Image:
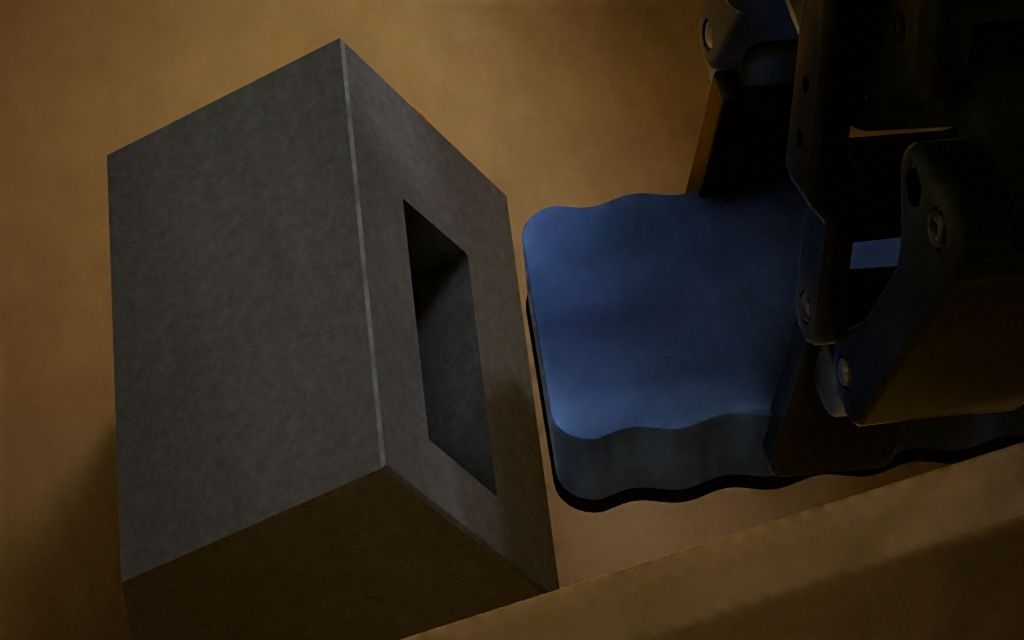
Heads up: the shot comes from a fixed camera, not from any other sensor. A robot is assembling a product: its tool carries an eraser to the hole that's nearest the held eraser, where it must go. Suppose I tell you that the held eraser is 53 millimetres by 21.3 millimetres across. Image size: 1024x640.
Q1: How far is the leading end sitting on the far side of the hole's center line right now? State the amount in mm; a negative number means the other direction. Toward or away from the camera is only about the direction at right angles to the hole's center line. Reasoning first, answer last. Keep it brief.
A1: Leading end at [536, 361], hole at [449, 344]
Gap along the axis ≈ 14.8 mm
Pushed straight in, it lands at [464, 393]
Its miss has a component of 6.4 px towards the camera
Scale that way ≈ 2.2 px/mm
Offset = 6.4 / 2.2 = 2.9 mm
=> -2.9
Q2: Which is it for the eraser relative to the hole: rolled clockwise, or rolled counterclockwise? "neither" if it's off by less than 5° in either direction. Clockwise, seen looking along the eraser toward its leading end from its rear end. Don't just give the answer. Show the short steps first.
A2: Across its leading end, its midline runs from [519, 259] to [553, 469]
Matched to the hole, that would run from [519, 257] to [553, 471]
So it's rolled about 1° clockwise
=> neither
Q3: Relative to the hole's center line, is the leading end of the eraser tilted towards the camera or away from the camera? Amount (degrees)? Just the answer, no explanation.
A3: Towards, 23°
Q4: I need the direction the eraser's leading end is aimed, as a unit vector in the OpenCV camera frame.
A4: [-0.99, 0.14, -0.02]
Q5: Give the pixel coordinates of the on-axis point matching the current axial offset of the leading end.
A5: [520, 311]
